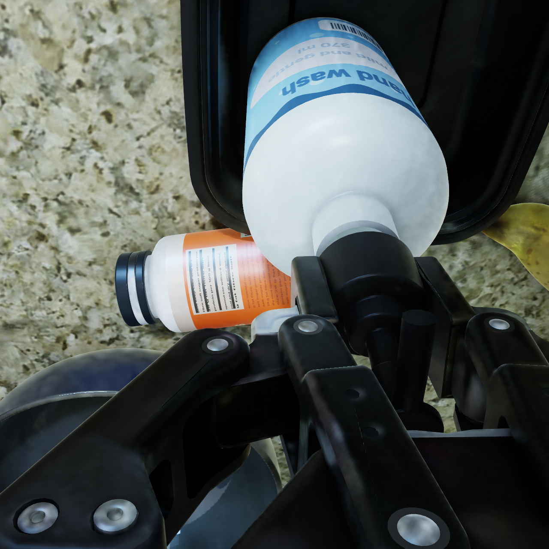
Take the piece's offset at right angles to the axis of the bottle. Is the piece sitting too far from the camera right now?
Yes
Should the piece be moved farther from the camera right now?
No
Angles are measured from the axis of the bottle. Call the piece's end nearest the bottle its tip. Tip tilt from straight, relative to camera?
4° toward the camera.
